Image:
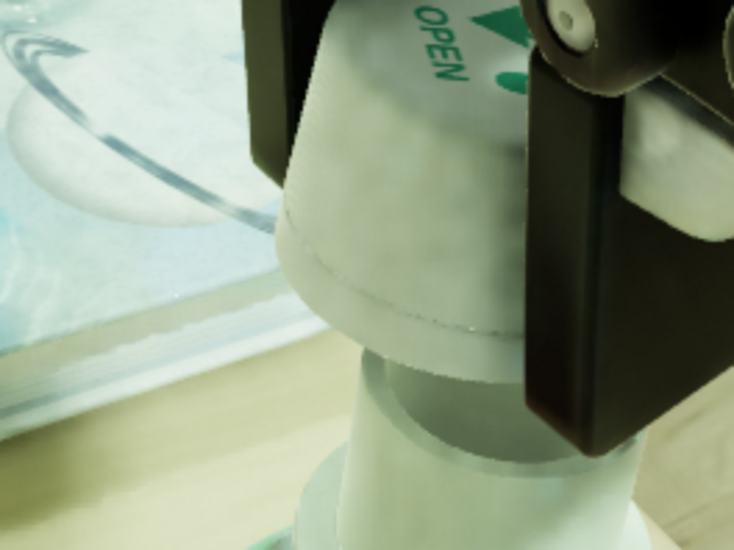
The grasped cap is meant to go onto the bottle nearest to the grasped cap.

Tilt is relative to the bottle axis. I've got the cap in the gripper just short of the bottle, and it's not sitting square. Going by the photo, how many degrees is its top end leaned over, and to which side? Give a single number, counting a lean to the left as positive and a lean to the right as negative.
-3°

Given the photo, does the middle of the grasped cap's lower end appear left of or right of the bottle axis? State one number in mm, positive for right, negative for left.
-5.7

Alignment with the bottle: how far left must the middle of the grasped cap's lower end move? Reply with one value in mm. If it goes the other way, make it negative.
-5.7

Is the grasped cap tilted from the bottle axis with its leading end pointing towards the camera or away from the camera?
Towards

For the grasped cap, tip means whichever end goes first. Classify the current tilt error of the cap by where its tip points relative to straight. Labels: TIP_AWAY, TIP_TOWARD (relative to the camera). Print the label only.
TIP_TOWARD

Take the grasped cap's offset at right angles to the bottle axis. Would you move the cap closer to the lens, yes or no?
No

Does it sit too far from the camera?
No.
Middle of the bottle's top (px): (509, 372)
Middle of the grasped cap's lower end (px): (459, 266)
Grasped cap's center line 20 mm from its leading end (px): (512, 58)
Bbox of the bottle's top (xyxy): [362, 275, 655, 479]
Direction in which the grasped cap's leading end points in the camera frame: [-0.22, 0.86, 0.47]
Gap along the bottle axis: 11.2 mm
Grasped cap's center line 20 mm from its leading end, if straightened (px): (496, 67)
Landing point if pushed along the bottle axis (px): (441, 368)
